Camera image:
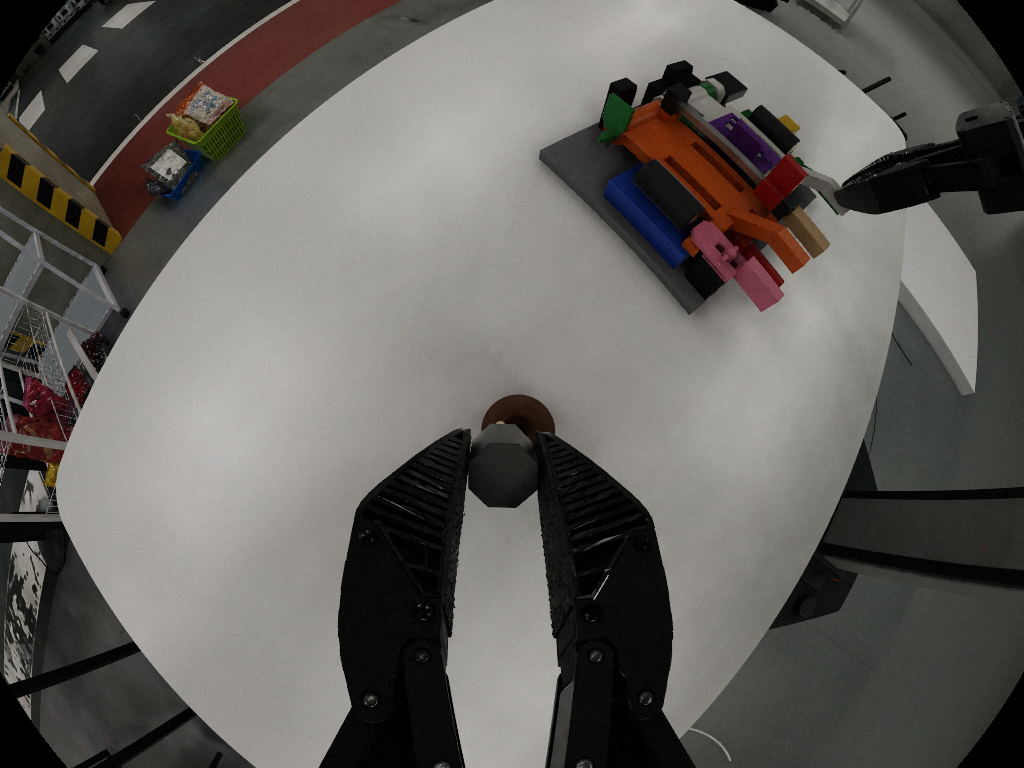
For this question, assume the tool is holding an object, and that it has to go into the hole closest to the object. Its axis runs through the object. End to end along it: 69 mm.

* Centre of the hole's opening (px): (519,428)
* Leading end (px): (500,424)
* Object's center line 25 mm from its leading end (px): (501,438)
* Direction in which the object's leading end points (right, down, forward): [-0.04, -0.14, 0.99]
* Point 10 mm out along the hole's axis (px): (520,427)
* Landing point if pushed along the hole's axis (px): (500,426)
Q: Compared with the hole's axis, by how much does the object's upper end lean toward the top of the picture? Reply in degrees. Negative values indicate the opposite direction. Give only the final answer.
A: -19
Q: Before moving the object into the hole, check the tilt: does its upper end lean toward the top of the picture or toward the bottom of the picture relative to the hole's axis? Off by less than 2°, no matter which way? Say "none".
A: Down
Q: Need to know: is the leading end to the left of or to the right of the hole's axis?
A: Left
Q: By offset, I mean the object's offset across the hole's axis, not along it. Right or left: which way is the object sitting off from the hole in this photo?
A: left
